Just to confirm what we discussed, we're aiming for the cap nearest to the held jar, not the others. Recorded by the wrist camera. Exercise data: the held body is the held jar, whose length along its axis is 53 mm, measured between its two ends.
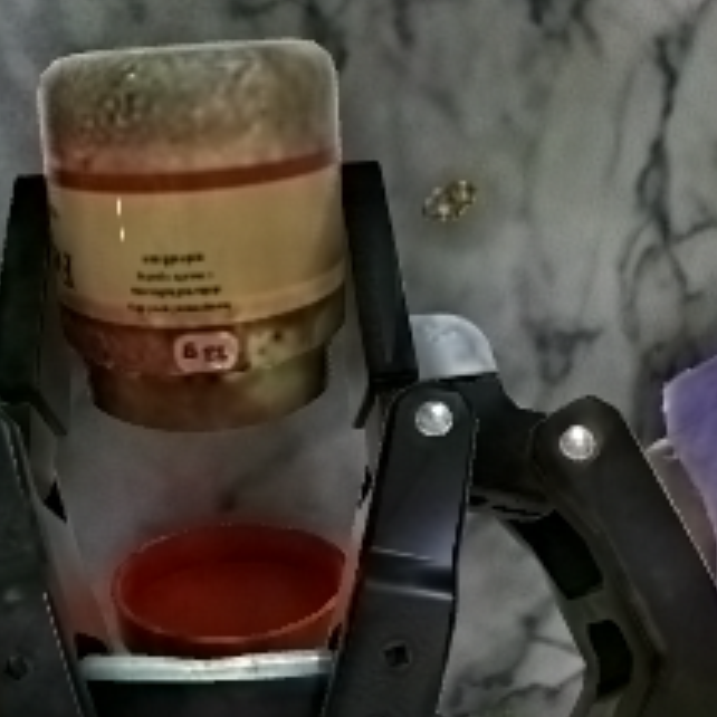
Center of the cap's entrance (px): (230, 575)
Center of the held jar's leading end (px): (209, 376)
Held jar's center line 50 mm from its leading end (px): (187, 67)
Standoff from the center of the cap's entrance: 4.04 cm
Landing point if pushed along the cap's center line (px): (227, 585)
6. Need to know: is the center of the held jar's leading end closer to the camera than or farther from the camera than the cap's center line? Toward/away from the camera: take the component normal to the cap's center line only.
Closer
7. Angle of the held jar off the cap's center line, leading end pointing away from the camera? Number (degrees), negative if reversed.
6
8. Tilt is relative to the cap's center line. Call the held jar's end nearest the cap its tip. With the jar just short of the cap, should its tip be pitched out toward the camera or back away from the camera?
Out toward the camera
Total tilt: 6°
